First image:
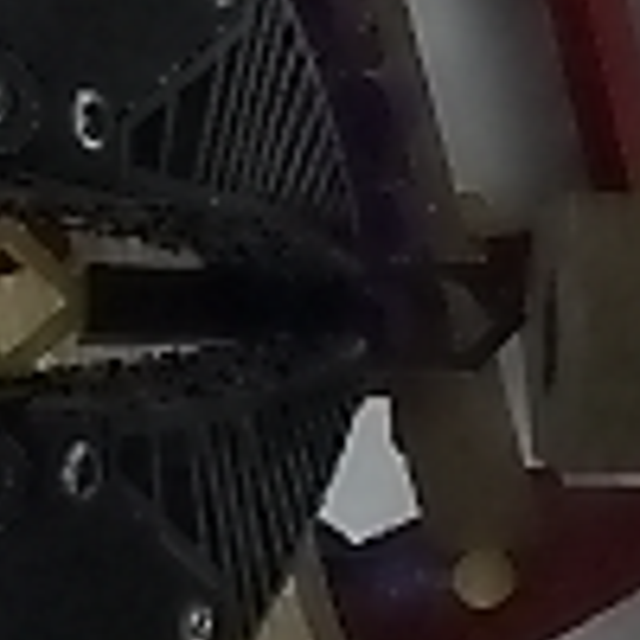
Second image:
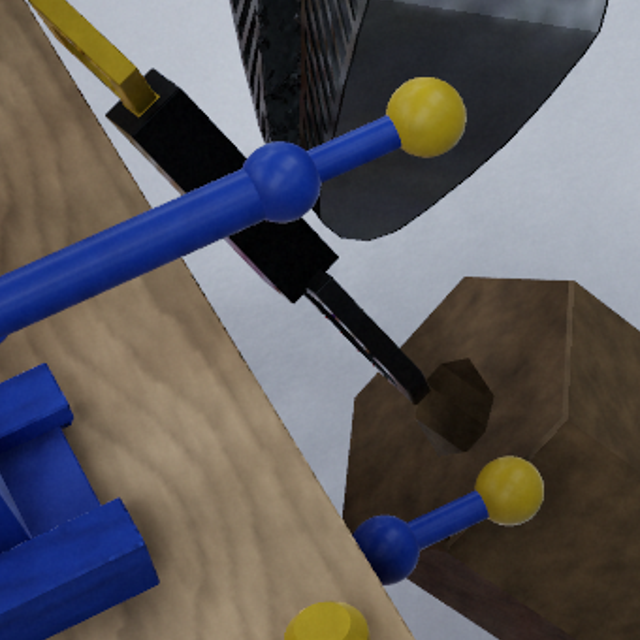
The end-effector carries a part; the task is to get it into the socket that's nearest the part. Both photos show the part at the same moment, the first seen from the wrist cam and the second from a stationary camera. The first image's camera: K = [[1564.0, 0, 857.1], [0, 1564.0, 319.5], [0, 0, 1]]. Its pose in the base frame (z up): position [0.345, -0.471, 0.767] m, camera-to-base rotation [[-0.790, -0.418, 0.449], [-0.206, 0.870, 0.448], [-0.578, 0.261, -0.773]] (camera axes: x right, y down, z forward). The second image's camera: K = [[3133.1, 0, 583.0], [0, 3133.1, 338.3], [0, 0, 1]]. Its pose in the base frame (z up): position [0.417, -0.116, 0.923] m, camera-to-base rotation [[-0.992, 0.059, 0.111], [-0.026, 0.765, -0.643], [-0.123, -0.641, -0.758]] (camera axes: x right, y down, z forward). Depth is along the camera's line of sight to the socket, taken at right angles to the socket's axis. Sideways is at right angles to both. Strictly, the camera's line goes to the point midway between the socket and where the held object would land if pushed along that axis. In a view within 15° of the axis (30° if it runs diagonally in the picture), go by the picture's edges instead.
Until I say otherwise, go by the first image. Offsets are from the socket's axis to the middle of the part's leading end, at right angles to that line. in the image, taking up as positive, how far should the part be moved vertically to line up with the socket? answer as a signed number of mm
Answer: -2 mm
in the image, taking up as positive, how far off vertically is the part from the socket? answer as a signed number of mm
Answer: +2 mm
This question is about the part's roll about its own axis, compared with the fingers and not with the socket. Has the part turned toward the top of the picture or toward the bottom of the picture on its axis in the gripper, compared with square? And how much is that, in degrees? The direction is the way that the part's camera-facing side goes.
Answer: Up, 10.6 deg
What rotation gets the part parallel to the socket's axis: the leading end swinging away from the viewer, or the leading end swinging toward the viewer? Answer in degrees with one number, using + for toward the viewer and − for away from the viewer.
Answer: +9.3
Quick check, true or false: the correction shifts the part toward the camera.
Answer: True
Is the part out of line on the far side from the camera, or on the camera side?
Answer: On the far side from the camera, 2 mm.
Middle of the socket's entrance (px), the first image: (549, 332)
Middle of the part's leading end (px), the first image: (524, 320)
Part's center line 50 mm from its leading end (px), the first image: (137, 306)
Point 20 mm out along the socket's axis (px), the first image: (402, 330)
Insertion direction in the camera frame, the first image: [0.92, 0.02, 0.39]
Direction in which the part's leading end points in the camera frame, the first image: [0.85, 0.03, 0.53]
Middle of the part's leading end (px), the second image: (423, 397)
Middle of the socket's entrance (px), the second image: (453, 406)
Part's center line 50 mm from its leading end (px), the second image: (175, 136)
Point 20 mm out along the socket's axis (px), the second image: (341, 327)
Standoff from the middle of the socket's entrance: 3 mm
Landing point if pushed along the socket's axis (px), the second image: (440, 409)
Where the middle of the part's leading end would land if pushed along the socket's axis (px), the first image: (547, 320)
